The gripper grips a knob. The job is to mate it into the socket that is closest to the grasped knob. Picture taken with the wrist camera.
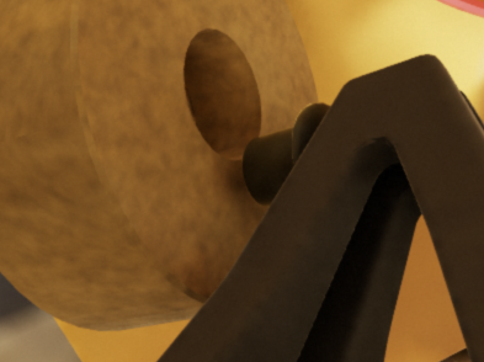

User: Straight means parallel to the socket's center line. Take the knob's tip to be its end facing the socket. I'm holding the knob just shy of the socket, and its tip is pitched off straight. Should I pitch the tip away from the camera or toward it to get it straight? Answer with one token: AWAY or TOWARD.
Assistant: TOWARD

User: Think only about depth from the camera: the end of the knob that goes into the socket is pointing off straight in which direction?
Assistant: Away from the camera

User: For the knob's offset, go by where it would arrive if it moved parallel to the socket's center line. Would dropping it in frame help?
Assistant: No

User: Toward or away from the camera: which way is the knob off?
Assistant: Toward the camera

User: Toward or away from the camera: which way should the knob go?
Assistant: Away from the camera
